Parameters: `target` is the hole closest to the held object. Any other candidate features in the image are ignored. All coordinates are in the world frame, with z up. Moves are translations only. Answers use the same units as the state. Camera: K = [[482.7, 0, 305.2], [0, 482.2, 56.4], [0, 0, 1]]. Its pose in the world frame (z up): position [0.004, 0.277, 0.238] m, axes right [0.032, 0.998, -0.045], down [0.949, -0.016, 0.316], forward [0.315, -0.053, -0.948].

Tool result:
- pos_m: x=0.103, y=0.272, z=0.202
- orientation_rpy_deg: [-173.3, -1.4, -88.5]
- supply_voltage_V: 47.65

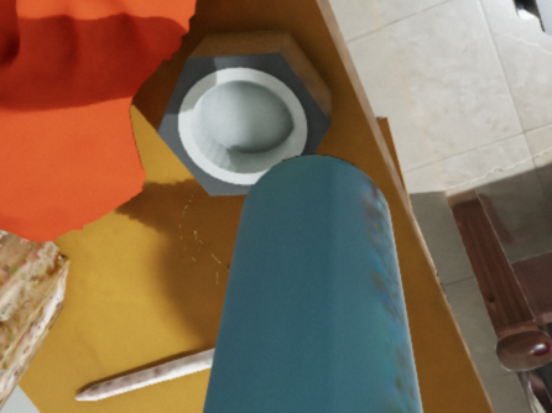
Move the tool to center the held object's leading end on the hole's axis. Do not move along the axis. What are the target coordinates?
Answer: x=0.115, y=0.236, z=0.202
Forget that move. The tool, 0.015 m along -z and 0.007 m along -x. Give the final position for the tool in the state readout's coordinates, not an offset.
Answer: x=0.096, y=0.272, z=0.187
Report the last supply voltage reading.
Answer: 47.65 V
